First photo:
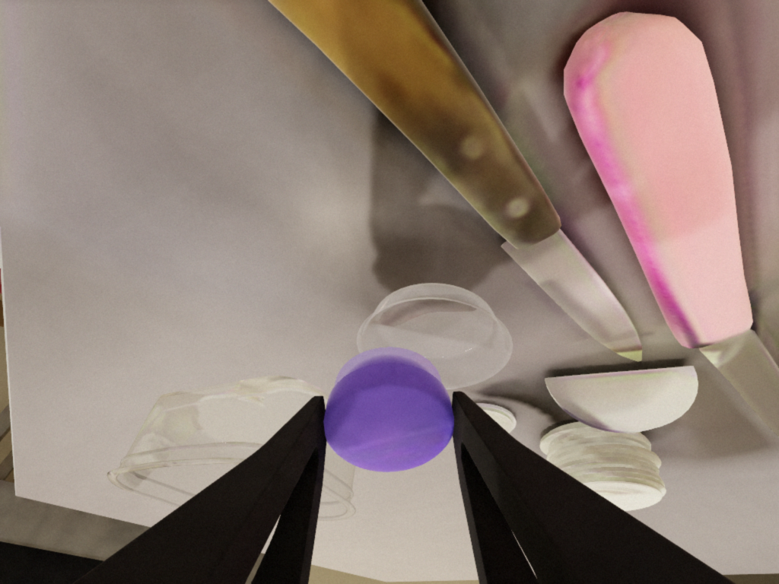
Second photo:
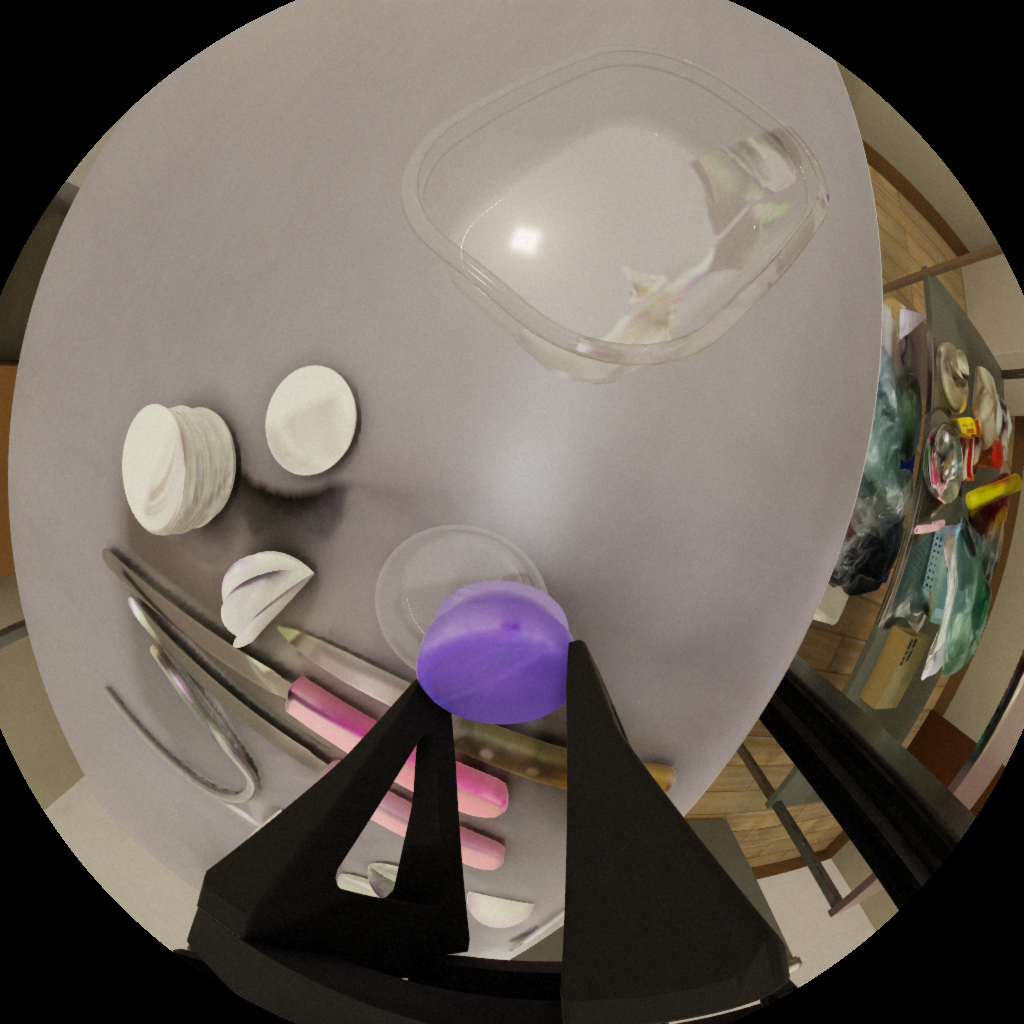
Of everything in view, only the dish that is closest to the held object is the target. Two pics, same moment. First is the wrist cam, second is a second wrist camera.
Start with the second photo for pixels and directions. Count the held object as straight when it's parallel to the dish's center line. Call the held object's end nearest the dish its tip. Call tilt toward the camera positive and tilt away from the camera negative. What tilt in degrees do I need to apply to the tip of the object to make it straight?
-18°
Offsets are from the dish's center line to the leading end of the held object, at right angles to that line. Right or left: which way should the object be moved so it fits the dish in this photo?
left
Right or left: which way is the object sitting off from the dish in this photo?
right
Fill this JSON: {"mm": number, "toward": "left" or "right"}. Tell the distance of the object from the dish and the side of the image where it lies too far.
{"mm": 13.5, "toward": "right"}
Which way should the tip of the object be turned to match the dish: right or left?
Right
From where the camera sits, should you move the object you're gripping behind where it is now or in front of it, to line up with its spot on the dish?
Behind
